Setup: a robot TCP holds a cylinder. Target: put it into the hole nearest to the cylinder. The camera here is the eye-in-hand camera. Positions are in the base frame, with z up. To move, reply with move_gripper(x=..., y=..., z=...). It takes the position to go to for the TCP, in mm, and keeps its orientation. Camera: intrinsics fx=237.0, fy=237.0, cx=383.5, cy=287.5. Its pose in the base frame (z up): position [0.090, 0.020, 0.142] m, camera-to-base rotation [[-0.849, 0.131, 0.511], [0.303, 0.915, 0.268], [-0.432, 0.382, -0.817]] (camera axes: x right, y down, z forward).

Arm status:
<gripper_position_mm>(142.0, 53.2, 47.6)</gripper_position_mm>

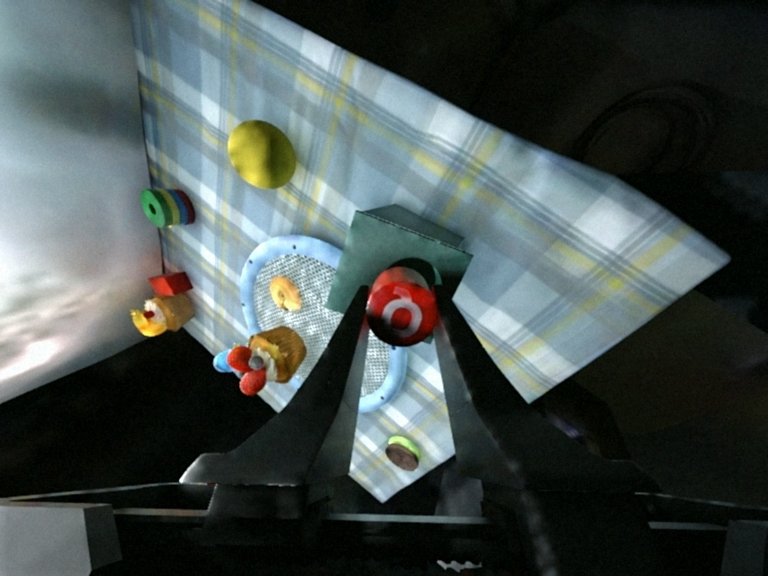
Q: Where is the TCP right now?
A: (142.0, 53.2, 47.6)
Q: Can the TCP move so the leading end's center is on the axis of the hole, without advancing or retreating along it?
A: move_gripper(x=136.4, y=52.1, z=44.9)
